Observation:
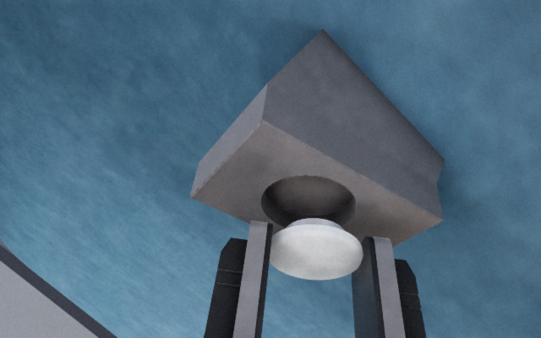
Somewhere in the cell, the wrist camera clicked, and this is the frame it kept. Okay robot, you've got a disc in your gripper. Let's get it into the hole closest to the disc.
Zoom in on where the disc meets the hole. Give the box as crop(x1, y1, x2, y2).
crop(190, 90, 390, 290)
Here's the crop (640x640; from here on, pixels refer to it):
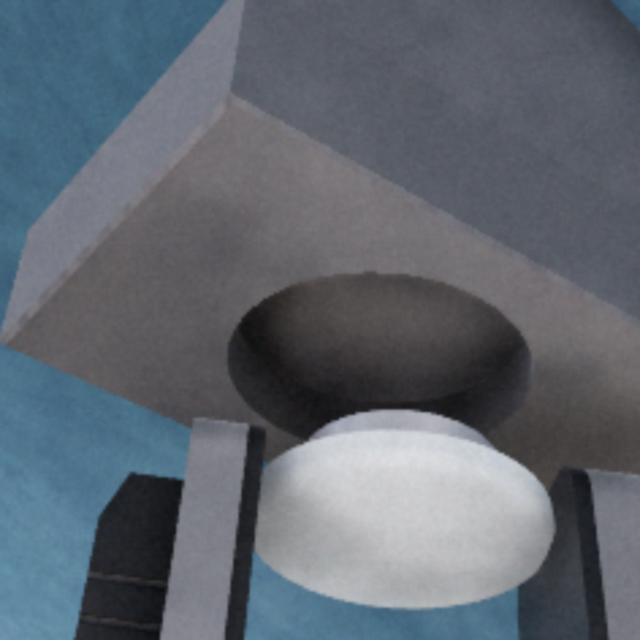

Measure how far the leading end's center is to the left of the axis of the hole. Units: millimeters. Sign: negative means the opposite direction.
-2.5

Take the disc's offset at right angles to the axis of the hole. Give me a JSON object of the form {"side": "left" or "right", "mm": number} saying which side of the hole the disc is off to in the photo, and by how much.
{"side": "right", "mm": 2.5}

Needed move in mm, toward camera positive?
2.0 mm

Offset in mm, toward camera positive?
-2.0 mm

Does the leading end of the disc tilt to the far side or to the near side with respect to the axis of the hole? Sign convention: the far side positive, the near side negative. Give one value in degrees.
-1

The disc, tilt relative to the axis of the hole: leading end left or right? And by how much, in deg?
0°

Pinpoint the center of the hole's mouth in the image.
(378, 370)

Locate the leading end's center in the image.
(400, 464)

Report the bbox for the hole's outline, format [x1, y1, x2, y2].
[227, 272, 533, 454]

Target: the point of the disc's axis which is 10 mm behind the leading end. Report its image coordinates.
(397, 557)

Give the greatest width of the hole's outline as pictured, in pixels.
306

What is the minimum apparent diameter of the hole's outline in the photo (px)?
180

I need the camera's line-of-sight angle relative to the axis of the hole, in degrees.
54

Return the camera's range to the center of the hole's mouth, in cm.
14.4 cm

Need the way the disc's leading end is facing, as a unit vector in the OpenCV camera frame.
[0.09, -0.77, 0.63]

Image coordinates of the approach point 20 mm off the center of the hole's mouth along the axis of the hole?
(369, 546)

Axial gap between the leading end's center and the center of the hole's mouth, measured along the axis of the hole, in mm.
9.7 mm

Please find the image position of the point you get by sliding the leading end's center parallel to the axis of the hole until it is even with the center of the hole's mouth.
(402, 383)

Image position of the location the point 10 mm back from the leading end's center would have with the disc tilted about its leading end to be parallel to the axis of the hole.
(397, 555)

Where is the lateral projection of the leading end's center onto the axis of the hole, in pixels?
(374, 451)
